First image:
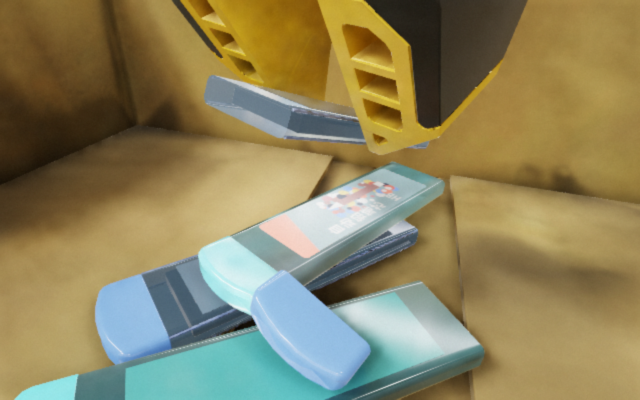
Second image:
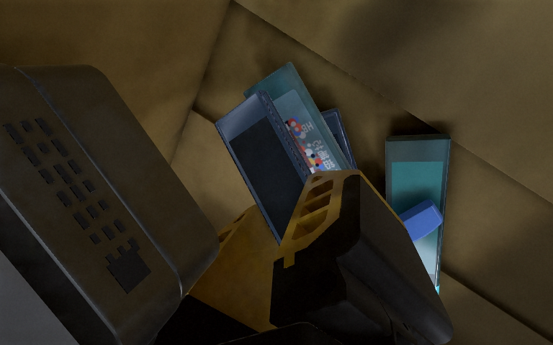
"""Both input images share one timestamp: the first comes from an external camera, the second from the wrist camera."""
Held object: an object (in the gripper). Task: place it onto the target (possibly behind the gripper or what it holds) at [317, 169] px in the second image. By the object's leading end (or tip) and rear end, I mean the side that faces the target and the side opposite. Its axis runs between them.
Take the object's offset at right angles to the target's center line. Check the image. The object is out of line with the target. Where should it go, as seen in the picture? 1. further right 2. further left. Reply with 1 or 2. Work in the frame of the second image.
1

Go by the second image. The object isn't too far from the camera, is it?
Yes, it is.

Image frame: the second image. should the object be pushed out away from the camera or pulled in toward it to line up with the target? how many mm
pulled in toward the camera, 2.9 mm

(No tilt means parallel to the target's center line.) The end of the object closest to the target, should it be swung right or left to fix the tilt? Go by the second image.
It should be swung left.

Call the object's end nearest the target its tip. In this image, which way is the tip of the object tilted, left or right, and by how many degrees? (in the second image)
Right, 12 degrees

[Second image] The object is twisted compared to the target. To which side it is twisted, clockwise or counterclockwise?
Counterclockwise

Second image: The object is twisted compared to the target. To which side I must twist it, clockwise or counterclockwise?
Clockwise

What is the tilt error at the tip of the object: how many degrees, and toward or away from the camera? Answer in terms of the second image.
13° away from the camera
